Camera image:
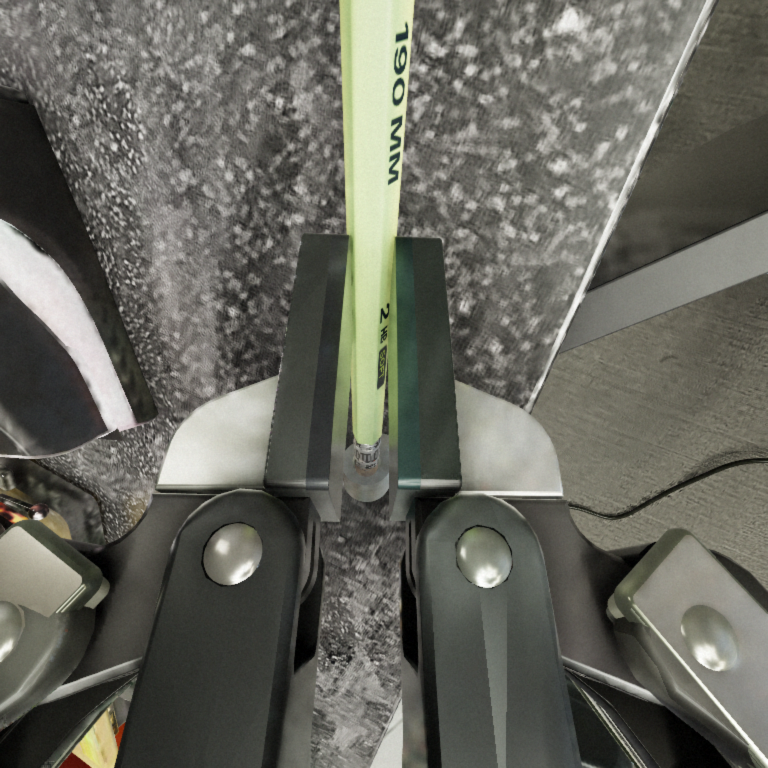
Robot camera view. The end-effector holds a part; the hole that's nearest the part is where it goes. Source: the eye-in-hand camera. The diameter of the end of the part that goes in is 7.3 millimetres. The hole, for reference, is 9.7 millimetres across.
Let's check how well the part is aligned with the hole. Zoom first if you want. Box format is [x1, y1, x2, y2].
[300, 400, 460, 560]
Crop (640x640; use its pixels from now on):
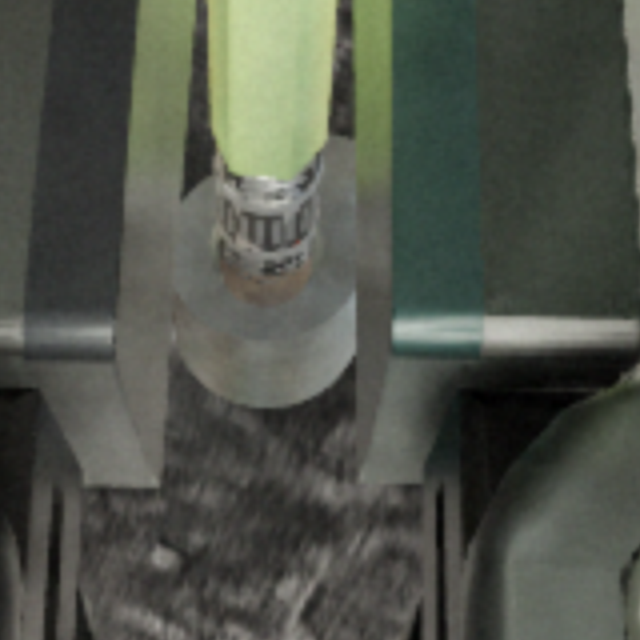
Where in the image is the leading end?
[265, 268]
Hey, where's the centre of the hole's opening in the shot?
[266, 246]
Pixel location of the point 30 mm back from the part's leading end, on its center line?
[270, 41]
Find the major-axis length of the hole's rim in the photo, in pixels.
113 px
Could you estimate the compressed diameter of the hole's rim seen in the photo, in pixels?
102 px
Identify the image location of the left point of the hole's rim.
[209, 248]
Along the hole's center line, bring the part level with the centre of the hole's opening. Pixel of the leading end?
[268, 351]
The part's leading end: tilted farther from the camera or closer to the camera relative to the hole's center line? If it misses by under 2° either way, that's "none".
none
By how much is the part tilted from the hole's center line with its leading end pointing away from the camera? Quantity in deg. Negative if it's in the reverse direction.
-1
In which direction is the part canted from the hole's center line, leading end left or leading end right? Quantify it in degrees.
left, 1°
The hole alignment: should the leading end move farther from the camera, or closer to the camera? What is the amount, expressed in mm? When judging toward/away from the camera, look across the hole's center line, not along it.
farther, 9 mm
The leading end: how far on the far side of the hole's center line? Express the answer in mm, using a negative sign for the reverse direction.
-9
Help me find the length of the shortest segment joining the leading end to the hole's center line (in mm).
9 mm
